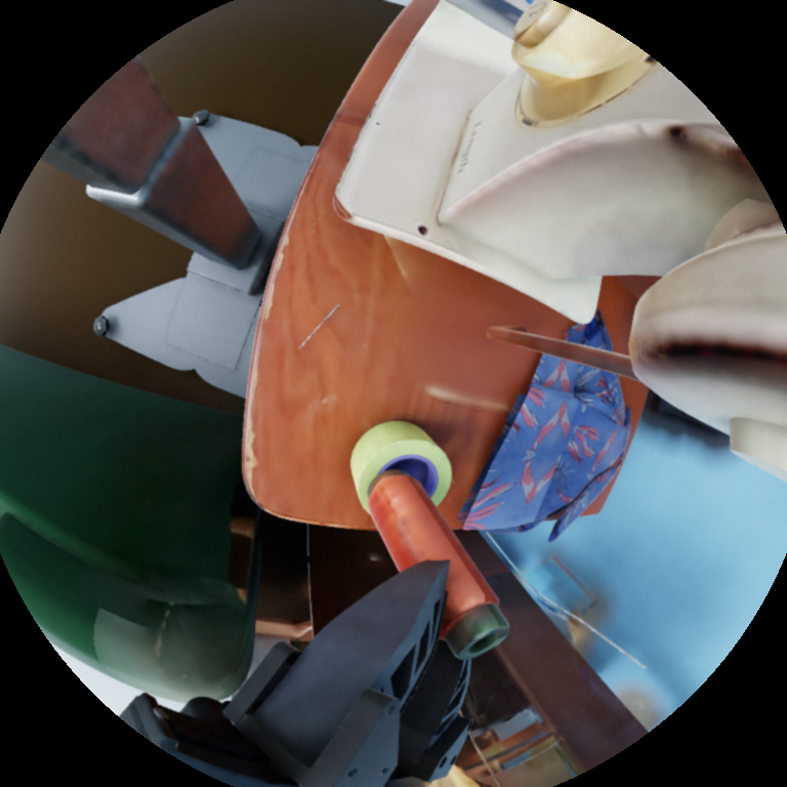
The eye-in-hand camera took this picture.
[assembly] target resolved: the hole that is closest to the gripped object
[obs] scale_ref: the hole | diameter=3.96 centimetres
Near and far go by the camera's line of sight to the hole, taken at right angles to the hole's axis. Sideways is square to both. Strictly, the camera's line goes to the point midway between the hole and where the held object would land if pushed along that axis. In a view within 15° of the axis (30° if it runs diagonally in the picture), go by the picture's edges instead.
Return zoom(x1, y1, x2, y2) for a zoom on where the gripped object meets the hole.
zoom(220, 380, 530, 690)
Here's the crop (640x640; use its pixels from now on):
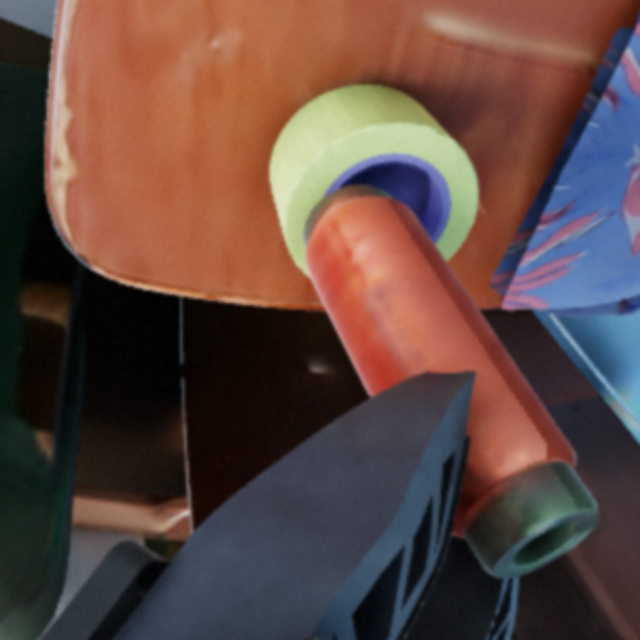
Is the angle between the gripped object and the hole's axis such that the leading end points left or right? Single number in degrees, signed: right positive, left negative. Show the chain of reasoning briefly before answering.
Leading end at x=352, y=229
50 mm back along its center line: x=414, y=329
If it were straight, that would be at x=402, y=334
The difference has a component of 13.2 px right
At about 4.11 px/mm, that's 13.2 / 4.11 = 3.2 mm
Its rear end leans asin(3.2 / 50) = 4° that way, so its leading end points left
Final answer: -4
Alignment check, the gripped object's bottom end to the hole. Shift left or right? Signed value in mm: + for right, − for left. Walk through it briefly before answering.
Leading end at x=352, y=229, hole at x=385, y=217
Gap along the axis ≈ 1.8 mm
Pushed straight in, it lands at x=351, y=226
Its miss has a component of 34.9 px left
Scale that way ≈ 3.18 px/mm
Offset = 34.9 / 3.18 = 11.0 mm
Final answer: +11.0
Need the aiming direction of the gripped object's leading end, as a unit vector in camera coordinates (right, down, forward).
[-0.31, -0.21, 0.93]
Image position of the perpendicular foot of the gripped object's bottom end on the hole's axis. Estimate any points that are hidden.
x=387, y=219
